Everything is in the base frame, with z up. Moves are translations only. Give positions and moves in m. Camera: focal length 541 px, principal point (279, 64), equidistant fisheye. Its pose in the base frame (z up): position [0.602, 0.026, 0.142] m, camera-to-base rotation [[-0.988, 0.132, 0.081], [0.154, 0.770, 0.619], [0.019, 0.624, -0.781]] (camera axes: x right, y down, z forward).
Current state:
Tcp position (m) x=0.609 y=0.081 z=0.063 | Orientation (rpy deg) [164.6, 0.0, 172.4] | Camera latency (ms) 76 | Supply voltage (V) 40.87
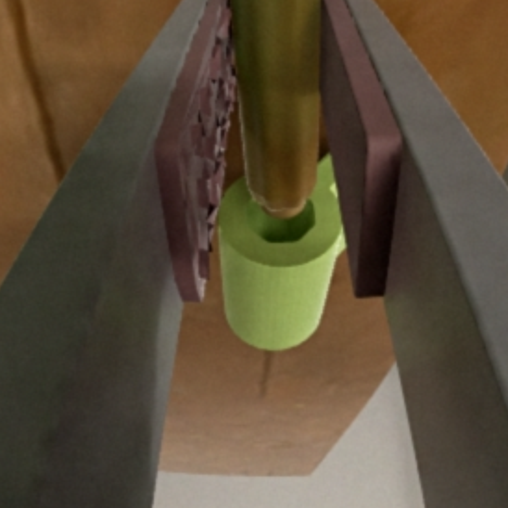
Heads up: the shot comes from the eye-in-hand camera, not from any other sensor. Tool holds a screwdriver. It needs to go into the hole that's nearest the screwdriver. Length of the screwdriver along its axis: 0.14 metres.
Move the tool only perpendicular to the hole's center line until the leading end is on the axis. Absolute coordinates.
x=0.609 y=0.081 z=0.059
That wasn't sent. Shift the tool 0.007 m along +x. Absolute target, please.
x=0.616 y=0.081 z=0.063
